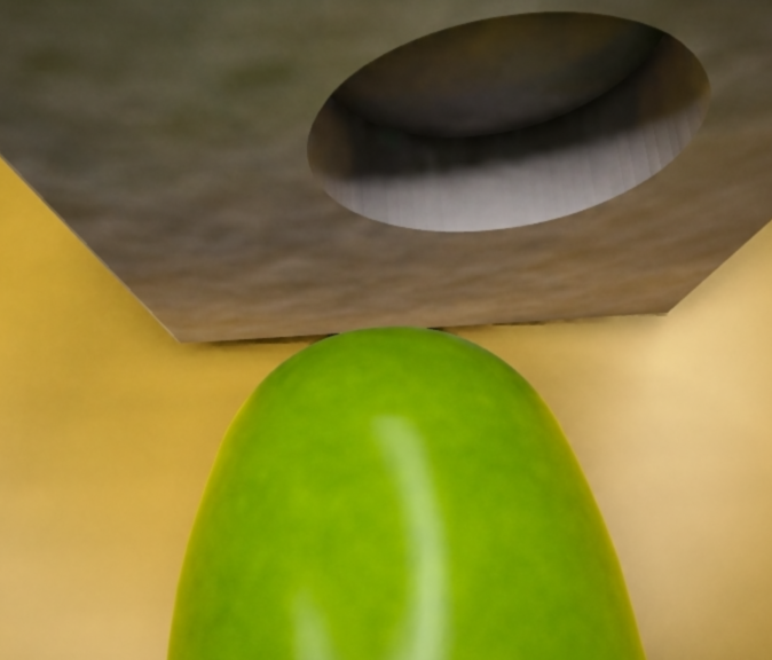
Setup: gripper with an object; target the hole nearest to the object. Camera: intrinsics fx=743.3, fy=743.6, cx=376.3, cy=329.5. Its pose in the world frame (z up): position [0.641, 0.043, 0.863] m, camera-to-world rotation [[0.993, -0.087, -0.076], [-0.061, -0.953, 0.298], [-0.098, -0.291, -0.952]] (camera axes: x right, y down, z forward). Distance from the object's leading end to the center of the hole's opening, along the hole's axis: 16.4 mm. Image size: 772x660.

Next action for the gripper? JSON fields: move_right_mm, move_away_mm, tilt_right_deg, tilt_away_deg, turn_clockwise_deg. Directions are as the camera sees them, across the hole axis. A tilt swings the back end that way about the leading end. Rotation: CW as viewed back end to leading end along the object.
{"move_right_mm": 12.0, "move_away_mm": -1.5, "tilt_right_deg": 1, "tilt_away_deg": -5, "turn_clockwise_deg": 0}

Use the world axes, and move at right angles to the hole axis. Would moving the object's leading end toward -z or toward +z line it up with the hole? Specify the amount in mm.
1.8 mm +z

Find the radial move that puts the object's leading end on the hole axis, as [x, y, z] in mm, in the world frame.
[12.0, 0.0, 1.8]

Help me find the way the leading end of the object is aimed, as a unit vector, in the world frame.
[0.01, 1.00, 0.09]

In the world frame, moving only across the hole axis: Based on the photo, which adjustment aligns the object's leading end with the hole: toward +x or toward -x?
+x

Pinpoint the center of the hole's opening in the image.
(500,148)

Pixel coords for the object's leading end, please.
(383,336)

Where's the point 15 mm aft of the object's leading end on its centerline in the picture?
(394,510)

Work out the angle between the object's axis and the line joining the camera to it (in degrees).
78

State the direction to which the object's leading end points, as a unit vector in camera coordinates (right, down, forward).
[-0.06, -0.97, 0.21]

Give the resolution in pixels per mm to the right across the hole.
11.1

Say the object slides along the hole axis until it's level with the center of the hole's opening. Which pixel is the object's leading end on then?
(373,171)

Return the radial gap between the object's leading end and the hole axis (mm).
12.1
